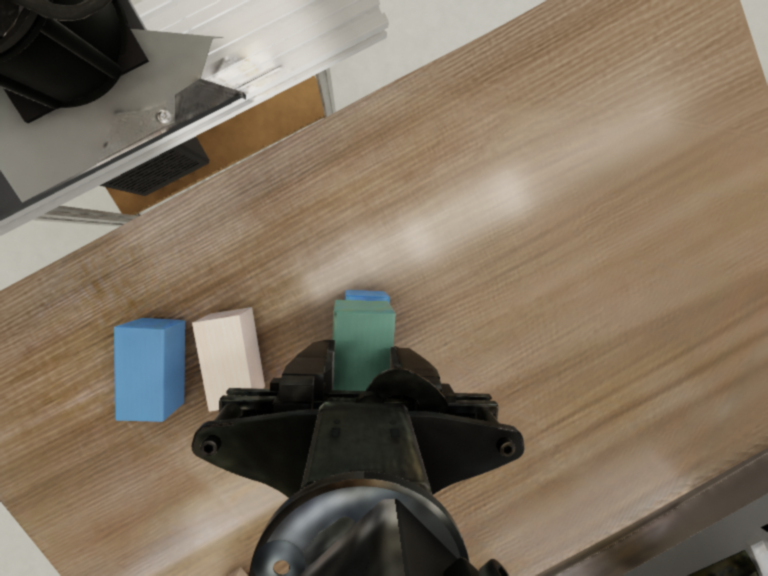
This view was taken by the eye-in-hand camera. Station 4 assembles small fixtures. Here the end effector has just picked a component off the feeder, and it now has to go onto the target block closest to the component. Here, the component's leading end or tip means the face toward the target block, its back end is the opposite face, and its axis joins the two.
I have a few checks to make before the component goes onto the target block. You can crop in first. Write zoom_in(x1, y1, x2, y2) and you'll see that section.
zoom_in(240, 210, 450, 420)
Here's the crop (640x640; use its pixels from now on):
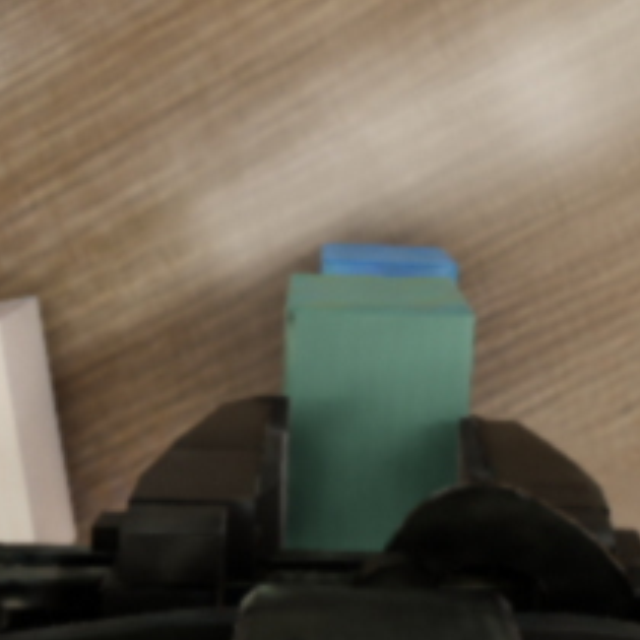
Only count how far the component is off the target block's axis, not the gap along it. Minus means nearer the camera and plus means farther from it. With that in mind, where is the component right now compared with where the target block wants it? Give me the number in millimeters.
-2 mm
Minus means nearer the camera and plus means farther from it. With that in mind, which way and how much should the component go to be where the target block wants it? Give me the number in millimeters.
+2 mm
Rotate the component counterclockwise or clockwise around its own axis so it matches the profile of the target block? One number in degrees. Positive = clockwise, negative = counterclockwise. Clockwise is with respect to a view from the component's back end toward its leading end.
0
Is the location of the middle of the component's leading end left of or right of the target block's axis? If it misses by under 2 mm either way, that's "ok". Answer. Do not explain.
Left
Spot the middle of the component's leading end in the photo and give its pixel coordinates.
(363, 434)
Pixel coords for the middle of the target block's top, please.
(382, 400)
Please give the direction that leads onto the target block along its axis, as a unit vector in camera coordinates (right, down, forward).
[-0.08, -0.12, 0.99]
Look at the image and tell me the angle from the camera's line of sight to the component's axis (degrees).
19°
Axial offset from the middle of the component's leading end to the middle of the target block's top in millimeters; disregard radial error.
28 mm
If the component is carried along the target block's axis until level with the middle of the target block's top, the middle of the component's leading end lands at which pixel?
(362, 394)
